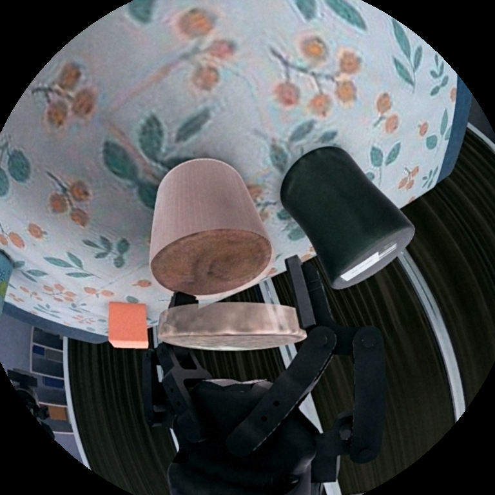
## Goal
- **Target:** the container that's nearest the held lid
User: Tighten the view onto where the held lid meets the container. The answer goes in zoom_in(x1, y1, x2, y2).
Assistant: zoom_in(90, 140, 330, 380)
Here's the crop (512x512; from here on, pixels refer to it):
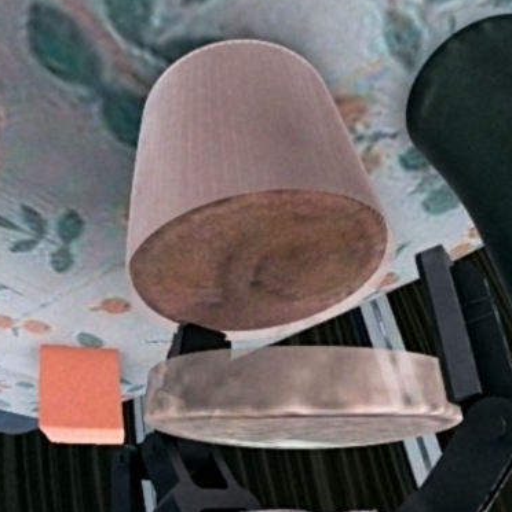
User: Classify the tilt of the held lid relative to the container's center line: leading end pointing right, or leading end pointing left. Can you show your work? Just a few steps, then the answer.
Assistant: Leading end at [303, 394]
10 mm back along its center line: [303, 430]
If it were straight, that would be at [312, 429]
The difference has a component of 8.3 px left
At about 3.86 px/mm, that's 8.3 / 3.86 = 2.2 mm
Its rear end leans asin(2.2 / 10) = 13° that way, so its leading end points right
Answer: right
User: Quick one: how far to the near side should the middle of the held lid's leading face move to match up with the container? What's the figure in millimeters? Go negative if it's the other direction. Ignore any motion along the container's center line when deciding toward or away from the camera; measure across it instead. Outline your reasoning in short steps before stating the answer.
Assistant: Leading end at [303, 394], container at [263, 277]
Gap along the axis ≈ 33.4 mm
Pushed straight on, it lands at [278, 288]
Its miss has a component of 13.1 px to the far side
Scale that way ≈ 1.67 px/mm
Offset = 13.1 / 1.67 = 7.8 mm
Answer: 7.8
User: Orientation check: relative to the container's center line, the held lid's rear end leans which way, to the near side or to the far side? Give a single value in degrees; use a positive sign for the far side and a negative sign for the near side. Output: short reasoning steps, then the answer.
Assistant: If it were straight, the held lid would be seen about 77° from end-on
It's seen about 78° from end-on
Its rear end leans 78 - 77 = 1° to the far side, so its leading end points to the near side
Answer: 1
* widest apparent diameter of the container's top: 258 px
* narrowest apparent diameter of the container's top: 139 px
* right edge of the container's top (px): [387, 252]
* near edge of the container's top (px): [244, 189]
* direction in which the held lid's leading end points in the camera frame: [-0.04, -0.81, 0.58]
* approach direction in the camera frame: [-0.26, -0.78, 0.57]
